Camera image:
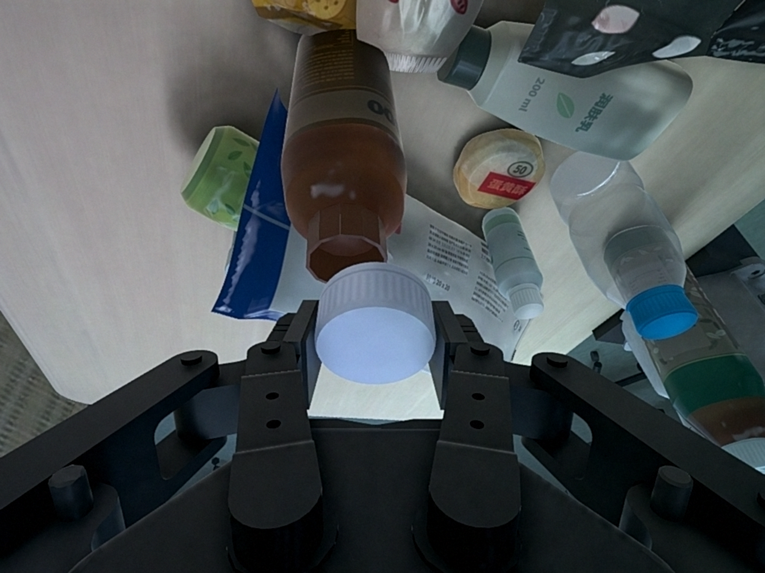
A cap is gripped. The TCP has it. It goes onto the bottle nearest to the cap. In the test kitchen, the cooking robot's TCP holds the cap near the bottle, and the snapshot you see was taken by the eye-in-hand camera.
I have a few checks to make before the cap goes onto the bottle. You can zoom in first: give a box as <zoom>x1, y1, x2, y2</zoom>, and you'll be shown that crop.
<zoom>270, 90, 540, 360</zoom>
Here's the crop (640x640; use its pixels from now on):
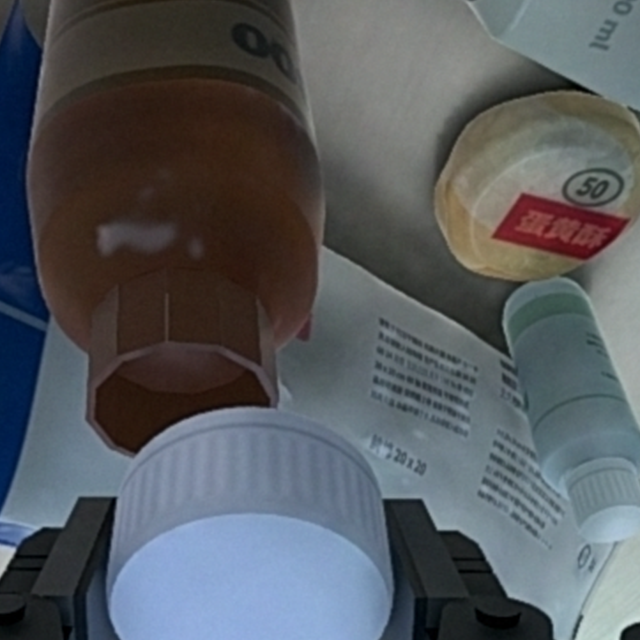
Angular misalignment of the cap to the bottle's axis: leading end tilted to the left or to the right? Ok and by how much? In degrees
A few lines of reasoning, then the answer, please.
Leading end at (250, 505)
20 mm back along its center line: (249, 608)
If it were straight, that would be at (257, 625)
The difference has a component of 7.9 px to the left
At about 7.43 px/mm, that's 7.9 / 7.43 = 1.1 mm
Its back end leans asin(1.1 / 20) = 3° that way, so its leading end points to the right
=> 3° right
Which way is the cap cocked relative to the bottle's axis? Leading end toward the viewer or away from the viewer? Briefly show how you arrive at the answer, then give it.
If it were straight, the cap would be seen about 55° from end-on
It's seen about 43° from end-on
Its back end leans 55 - 43 = 12° toward the viewer, so its leading end points away from the viewer
=> Away
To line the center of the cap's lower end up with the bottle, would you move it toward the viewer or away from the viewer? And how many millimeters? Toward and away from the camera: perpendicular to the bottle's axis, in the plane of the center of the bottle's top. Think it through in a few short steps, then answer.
Leading end at (250, 505), bottle at (182, 409)
Gap along the axis ≈ 26.9 mm
Pushed straight on, it lands at (241, 371)
Its miss has a component of 36.0 px toward the viewer
Scale that way ≈ 3.99 px/mm
Offset = 36.0 / 3.99 = 9.0 mm
=> 9.0 mm away
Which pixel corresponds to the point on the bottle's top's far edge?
(186, 468)
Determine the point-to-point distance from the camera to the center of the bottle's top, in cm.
17.5 cm
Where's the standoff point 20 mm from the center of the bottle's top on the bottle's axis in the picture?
(183, 505)
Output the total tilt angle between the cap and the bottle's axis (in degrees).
12
